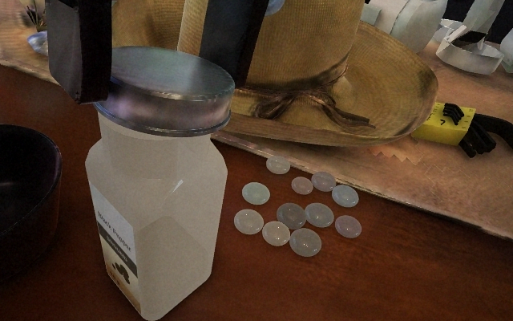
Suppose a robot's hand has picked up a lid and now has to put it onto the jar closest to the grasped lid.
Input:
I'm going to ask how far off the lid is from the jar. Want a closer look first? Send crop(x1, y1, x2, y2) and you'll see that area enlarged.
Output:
crop(0, 20, 270, 290)
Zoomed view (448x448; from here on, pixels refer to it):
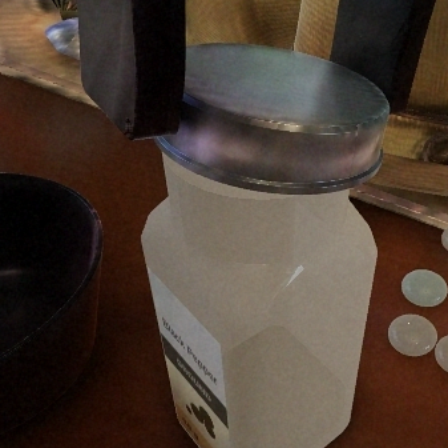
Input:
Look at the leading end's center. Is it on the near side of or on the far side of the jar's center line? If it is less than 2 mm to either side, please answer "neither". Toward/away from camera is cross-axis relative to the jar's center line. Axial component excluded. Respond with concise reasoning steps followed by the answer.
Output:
Leading end at (273, 138), jar at (261, 144)
Gap along the axis ≈ 3.7 mm
Pushed straight on, it lands at (273, 154)
Its miss has a component of 10.4 px to the near side
Scale that way ≈ 2.61 px/mm
Offset = 10.4 / 2.61 = 4.0 mm
=> Near side
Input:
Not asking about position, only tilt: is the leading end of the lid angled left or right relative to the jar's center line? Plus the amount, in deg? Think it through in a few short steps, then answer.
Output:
Leading end at (273, 138)
10 mm back along its center line: (278, 90)
If it were straight, that would be at (272, 91)
The difference has a component of 6.2 px right
At about 5.52 px/mm, that's 6.2 / 5.52 = 1.1 mm
Its top leans asin(1.1 / 10) = 6° that way, so its leading end points left
=> Left, 6°
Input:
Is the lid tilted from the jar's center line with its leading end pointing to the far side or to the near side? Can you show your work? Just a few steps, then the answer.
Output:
If it were straight, the lid would be seen about 59° from end-on
It's seen about 66° from end-on
Its top leans 66 - 59 = 7° to the far side, so its leading end points to the near side
=> Near side
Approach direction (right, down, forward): [-0.15, 0.76, 0.63]
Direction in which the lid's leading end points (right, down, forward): [-0.24, 0.83, 0.51]
